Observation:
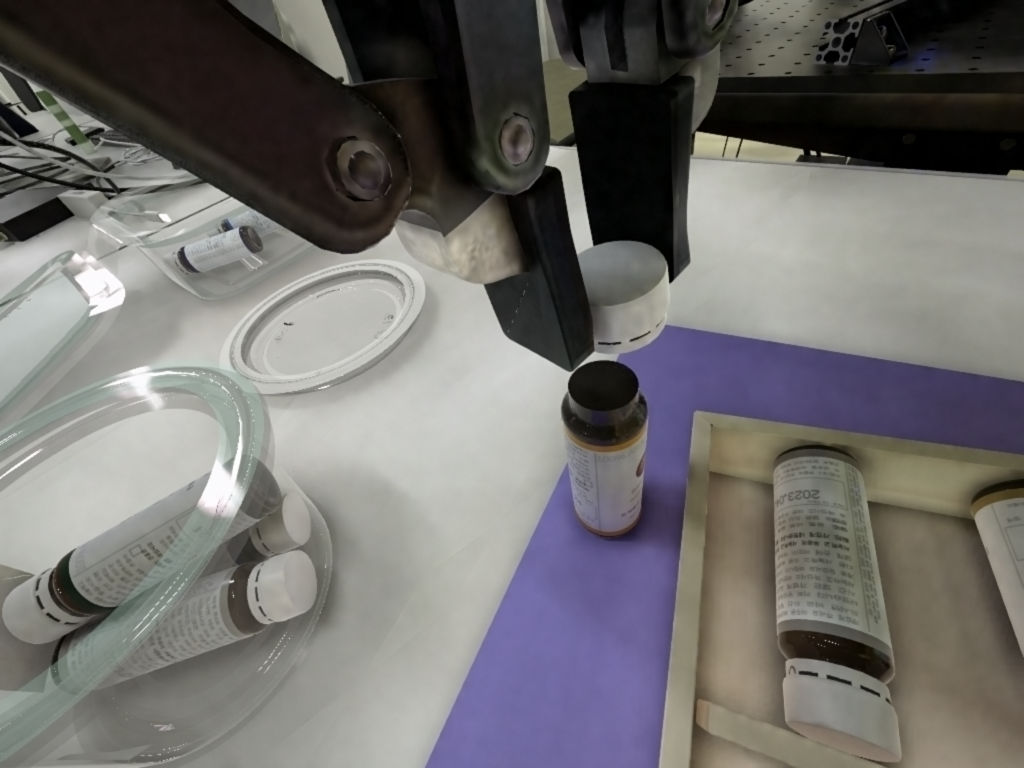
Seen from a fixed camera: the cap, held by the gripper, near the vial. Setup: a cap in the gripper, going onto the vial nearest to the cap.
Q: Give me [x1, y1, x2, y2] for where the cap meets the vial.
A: [510, 280, 770, 540]
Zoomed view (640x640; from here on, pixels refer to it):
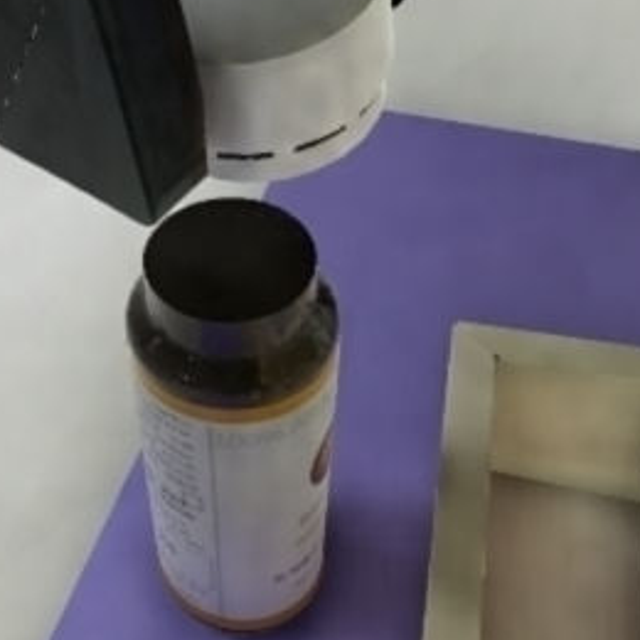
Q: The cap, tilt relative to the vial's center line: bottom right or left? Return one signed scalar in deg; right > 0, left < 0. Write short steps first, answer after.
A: Bottom at [263, 99]
10 mm back along its center line: [252, 11]
If it were straight, that would be at [263, 5]
The difference has a component of 10.8 px left
At about 12.36 px/mm, that's 10.8 / 12.36 = 0.9 mm
Its upper end leans asin(0.9 / 10) = 5° that way, so its bottom points right
Answer: 5
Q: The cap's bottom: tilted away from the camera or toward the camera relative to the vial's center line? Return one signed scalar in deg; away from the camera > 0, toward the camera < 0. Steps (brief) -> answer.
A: If it were straight, the cap would be seen about 51° from end-on
It's seen about 48° from end-on
Its upper end leans 51 - 48 = 3° toward the camera, so its bottom points away from the camera
Answer: 3
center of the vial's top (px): [228, 256]
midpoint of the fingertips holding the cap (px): [223, 52]
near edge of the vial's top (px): [228, 323]
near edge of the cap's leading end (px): [268, 183]
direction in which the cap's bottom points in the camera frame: [0.28, 0.63, 0.73]
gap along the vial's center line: 21.8 mm
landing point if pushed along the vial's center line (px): [265, 262]
